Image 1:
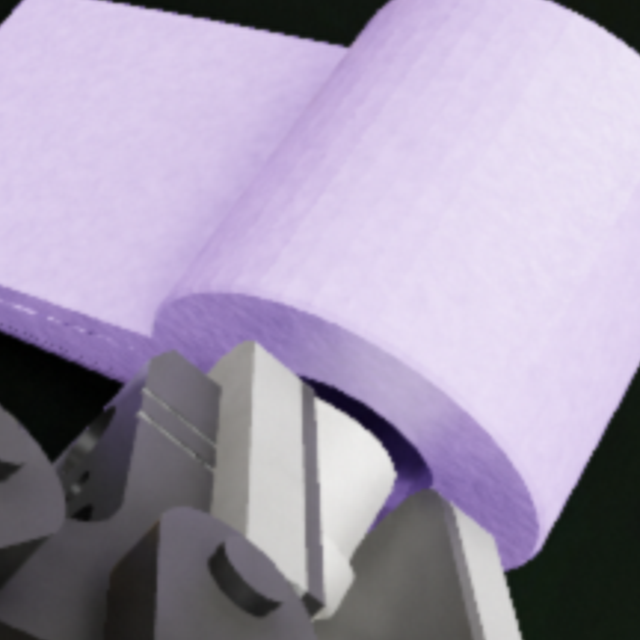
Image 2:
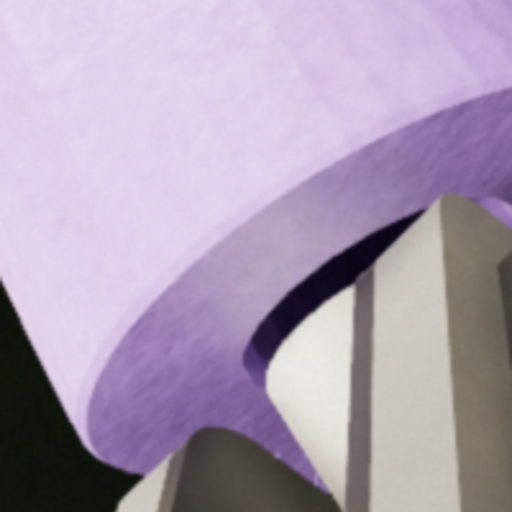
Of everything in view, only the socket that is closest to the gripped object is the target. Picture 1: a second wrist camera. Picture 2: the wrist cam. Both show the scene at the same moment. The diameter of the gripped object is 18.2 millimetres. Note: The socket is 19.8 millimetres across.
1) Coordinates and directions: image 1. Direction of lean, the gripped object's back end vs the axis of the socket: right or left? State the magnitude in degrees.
1° right
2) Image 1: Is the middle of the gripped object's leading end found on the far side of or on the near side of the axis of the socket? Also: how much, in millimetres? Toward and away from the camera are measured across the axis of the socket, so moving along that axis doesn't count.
1.1 mm to the near side
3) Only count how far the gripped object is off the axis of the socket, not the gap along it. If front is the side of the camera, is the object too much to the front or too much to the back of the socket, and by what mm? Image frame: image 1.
Too much to the front, 1.1 mm.
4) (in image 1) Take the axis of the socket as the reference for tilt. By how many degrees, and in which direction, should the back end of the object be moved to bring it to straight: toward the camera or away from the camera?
2°, toward the camera
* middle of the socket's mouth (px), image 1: [339, 443]
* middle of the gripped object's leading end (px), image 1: [326, 436]
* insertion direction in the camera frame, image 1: [0.50, -0.77, 0.40]
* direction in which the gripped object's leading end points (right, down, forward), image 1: [0.50, -0.78, 0.37]
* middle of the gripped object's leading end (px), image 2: [364, 321]
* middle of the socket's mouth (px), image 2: [382, 297]
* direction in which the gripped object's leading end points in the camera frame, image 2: [-0.55, -0.68, 0.48]
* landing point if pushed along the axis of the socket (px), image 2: [359, 313]
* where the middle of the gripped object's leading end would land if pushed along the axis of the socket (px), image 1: [330, 431]
